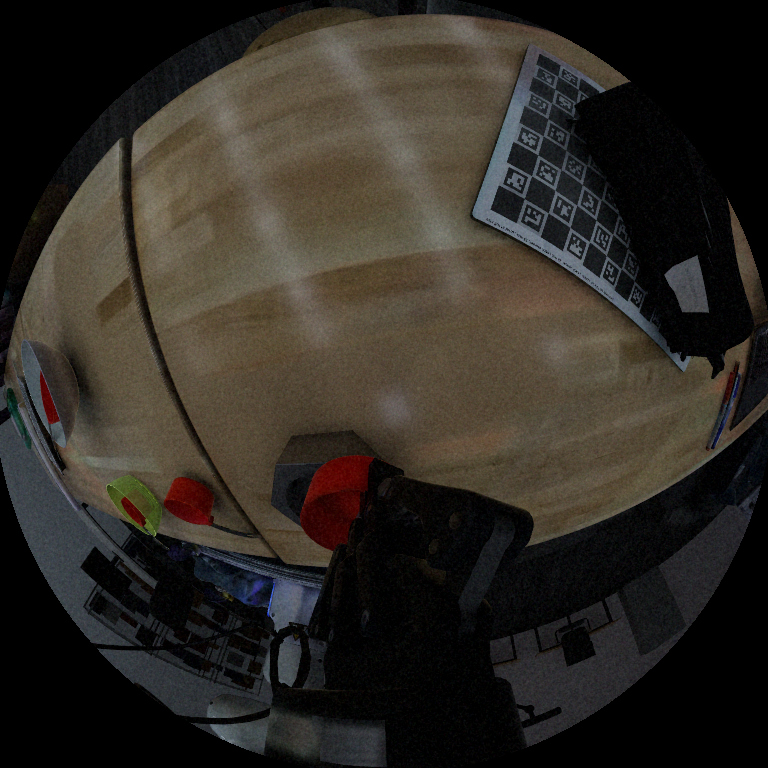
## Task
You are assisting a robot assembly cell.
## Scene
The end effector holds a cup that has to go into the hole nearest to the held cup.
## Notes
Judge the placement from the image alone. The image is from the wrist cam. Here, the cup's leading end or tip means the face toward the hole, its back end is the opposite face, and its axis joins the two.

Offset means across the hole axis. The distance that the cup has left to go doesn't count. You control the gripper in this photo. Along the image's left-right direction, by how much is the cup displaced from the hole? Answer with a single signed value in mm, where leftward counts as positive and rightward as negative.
-21 mm
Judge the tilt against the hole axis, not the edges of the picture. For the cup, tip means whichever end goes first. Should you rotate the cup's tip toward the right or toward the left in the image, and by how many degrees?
Toward the right, 4°
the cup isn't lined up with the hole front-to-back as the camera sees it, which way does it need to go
back, away from the camera
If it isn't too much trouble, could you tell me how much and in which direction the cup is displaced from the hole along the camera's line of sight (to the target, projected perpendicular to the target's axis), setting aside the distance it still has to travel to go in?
34 mm toward the camera
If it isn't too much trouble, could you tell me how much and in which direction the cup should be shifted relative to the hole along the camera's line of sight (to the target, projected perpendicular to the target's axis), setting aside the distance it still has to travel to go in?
34 mm away from the camera
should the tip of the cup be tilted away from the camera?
no
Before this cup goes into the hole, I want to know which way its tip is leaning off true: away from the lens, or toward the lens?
Away from the lens
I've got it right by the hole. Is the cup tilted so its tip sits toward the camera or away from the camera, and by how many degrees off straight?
Tip away from the camera, 2°
